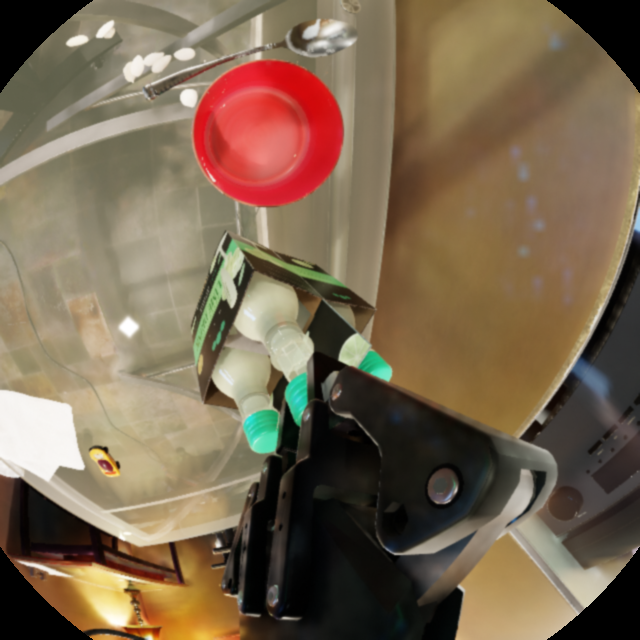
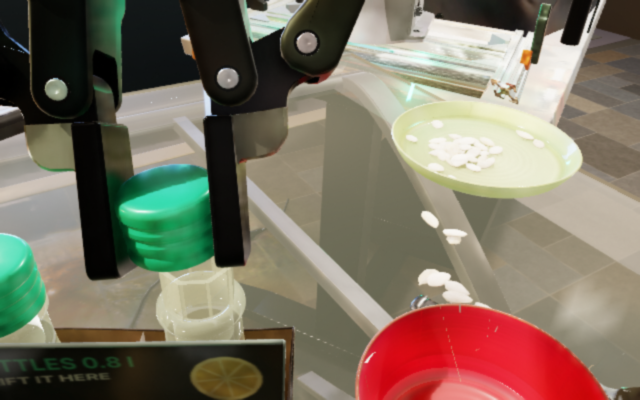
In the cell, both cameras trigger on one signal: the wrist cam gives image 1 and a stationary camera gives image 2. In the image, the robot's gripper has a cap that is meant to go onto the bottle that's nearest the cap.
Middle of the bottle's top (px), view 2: x=196, y=260
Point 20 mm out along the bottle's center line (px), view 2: x=188, y=199
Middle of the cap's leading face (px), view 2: x=179, y=243
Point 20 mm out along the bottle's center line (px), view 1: x=322, y=400
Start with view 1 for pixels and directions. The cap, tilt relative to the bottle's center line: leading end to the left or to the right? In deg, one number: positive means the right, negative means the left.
+6.0
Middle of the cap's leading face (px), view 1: x=308, y=386
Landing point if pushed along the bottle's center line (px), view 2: x=182, y=262
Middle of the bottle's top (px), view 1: x=304, y=372
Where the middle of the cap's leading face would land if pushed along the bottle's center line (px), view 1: x=303, y=377
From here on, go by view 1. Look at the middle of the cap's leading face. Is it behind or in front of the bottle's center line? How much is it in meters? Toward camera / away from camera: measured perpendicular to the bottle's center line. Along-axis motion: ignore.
0.0031 m behind
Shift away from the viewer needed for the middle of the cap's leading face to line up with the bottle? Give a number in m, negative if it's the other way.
-0.0031
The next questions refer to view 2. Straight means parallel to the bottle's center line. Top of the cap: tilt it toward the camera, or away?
Toward
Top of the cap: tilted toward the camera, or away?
Away
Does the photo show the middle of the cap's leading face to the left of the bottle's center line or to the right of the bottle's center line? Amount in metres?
0.0038 m left
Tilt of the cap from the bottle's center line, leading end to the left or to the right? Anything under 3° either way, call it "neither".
Right
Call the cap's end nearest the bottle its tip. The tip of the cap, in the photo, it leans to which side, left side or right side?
right
